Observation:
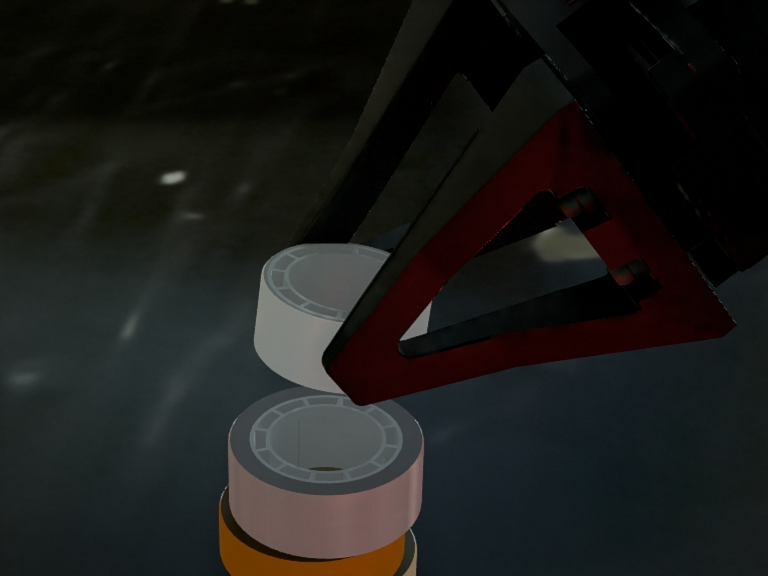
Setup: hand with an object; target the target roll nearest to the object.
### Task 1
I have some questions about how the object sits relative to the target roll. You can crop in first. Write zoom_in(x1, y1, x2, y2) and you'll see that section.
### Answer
zoom_in(150, 156, 570, 576)
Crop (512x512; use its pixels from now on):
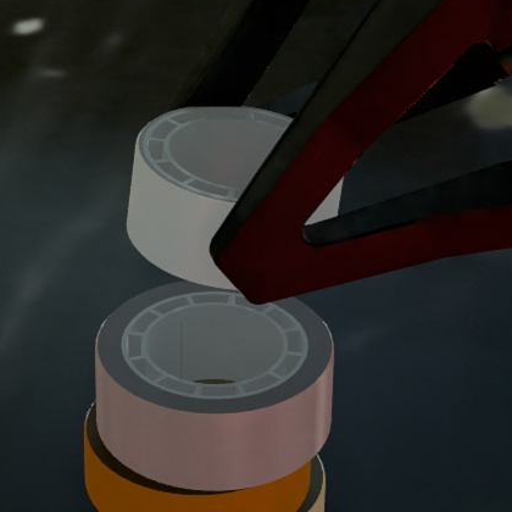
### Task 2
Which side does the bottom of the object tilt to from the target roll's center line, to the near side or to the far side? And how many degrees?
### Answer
2 degrees to the near side
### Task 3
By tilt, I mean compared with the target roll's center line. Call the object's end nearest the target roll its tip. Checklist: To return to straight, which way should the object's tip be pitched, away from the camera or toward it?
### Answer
The tip should be pitched 2° away from the camera.
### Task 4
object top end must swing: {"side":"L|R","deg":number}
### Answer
{"side":"L","deg":6}
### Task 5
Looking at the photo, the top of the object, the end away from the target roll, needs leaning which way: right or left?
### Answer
left
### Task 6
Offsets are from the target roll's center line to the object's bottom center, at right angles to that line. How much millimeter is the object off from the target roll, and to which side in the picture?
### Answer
2.4 mm to the right
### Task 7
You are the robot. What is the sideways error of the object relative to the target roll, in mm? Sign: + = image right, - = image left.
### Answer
+2.4 mm
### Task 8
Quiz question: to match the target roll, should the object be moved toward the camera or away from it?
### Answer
Away from it
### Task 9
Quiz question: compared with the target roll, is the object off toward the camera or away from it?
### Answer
Toward it
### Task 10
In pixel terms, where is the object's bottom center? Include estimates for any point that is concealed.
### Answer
[229, 236]
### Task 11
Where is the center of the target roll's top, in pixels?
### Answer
[214, 343]
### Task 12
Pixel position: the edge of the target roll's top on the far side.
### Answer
[215, 277]
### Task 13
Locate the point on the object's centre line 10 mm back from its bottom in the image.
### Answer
[235, 187]
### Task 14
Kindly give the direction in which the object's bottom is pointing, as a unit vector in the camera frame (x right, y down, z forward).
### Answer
[-0.13, 0.87, 0.47]
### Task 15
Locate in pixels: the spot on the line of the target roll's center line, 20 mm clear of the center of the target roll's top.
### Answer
[215, 252]
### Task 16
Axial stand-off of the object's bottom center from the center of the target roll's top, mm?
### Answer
25.1 mm
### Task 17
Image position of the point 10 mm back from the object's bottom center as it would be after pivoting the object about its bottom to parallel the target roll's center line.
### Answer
[229, 188]
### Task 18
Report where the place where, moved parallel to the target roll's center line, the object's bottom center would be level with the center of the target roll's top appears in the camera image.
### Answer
[227, 351]
